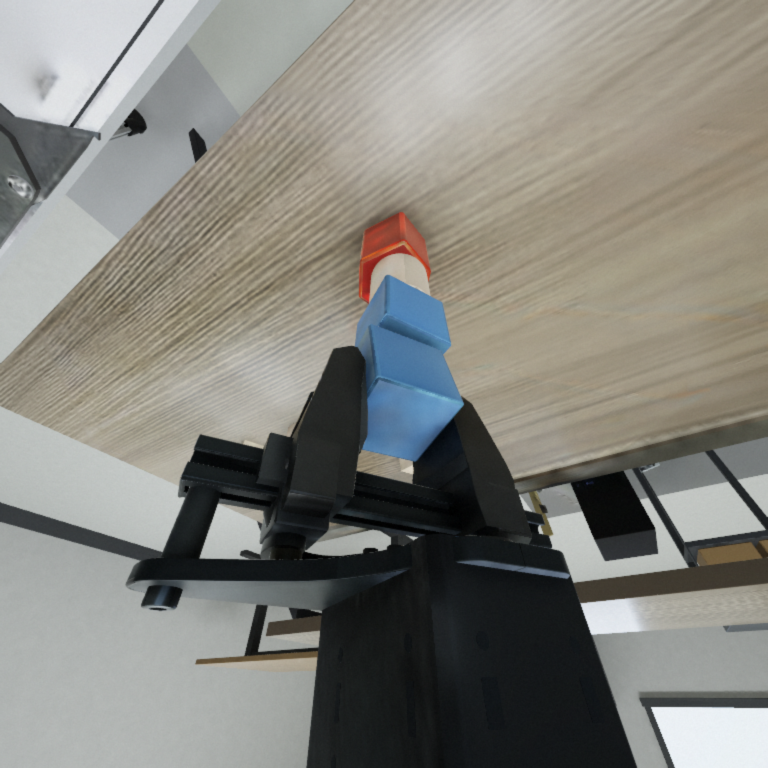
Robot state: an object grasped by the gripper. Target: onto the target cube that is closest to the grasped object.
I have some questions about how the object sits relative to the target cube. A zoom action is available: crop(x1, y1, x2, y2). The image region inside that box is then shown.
crop(310, 230, 500, 420)
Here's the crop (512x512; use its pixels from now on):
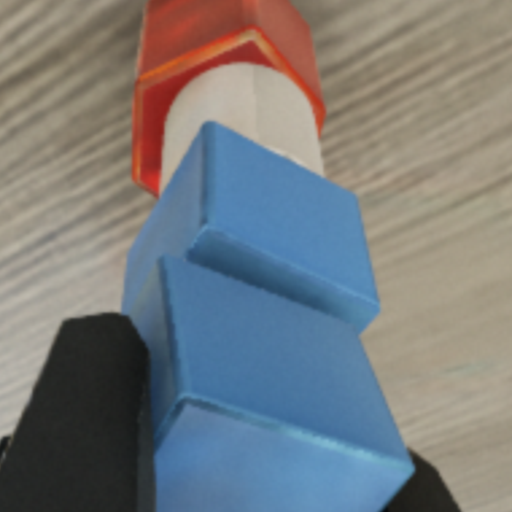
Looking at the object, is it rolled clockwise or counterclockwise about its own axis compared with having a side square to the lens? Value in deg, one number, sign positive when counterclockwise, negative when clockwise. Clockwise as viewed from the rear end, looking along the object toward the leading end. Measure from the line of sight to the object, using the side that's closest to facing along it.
-36
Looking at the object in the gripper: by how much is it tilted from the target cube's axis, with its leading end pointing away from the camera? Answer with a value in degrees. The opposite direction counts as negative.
5
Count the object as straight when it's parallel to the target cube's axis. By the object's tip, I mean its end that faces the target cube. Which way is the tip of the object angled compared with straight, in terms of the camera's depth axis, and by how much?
Away from the camera, 5°
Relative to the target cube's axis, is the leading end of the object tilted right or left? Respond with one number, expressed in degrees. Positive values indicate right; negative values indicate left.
-7
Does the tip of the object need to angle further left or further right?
Further right
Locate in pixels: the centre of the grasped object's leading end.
[211, 372]
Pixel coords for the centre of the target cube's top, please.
[243, 342]
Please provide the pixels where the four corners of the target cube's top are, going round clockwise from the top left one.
[205, 224], [387, 309], [274, 436], [109, 372]
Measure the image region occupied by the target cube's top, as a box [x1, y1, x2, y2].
[109, 224, 387, 436]
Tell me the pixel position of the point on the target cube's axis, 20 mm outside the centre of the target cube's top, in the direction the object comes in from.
[247, 445]
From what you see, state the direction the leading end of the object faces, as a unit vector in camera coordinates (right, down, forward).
[-0.11, -0.64, 0.76]
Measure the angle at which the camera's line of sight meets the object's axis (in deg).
38
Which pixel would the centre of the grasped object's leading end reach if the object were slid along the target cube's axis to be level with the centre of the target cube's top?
[211, 345]
